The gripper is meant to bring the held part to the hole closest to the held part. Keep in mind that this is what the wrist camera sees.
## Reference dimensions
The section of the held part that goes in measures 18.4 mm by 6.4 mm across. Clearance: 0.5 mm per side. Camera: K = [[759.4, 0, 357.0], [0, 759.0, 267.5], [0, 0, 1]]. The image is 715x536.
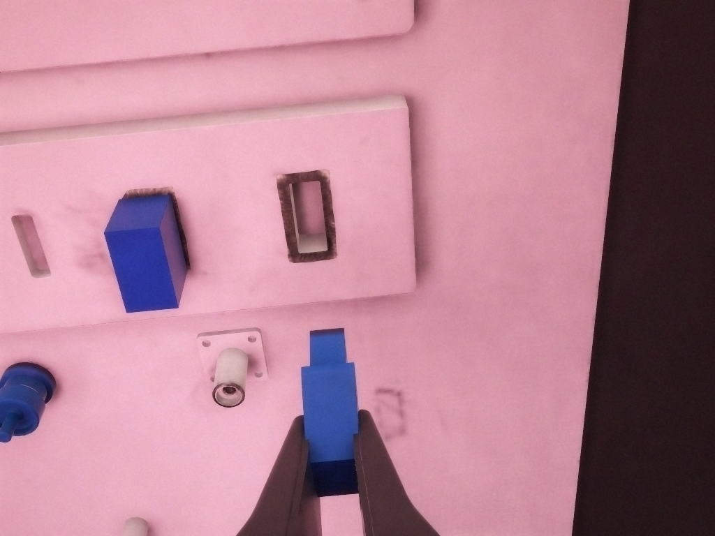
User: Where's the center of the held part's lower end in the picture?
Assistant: [331, 363]

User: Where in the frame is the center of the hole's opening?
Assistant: [308, 218]

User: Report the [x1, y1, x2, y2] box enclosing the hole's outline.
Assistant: [288, 180, 328, 255]

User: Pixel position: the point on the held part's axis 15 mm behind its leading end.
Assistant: [333, 424]

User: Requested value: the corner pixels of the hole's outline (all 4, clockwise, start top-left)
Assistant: [288, 183], [320, 180], [328, 252], [298, 255]

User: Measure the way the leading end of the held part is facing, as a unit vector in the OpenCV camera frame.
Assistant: [-0.06, -0.63, 0.78]

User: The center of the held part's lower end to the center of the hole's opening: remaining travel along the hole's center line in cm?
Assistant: 4.39 cm

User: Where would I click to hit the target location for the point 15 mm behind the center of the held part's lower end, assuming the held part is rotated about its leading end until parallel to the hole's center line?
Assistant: [334, 416]

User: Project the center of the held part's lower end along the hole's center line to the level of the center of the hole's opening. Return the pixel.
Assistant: [325, 249]

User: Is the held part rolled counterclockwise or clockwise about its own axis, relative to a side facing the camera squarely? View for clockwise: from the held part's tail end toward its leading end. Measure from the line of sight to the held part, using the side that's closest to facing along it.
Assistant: counterclockwise

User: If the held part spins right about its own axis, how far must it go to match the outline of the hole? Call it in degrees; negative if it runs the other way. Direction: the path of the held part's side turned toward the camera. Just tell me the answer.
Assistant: 0

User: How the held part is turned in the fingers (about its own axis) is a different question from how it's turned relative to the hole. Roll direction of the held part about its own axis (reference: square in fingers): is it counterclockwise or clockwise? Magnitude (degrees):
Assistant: 1° clockwise

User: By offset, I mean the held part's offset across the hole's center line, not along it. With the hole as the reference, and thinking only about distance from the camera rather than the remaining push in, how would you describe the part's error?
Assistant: Further from the camera than the target

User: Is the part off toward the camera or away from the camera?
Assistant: away from the camera

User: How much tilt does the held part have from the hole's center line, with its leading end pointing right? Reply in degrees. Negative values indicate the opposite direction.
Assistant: 0

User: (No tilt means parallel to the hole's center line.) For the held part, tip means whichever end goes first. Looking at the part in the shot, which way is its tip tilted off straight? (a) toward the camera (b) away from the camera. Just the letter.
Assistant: a
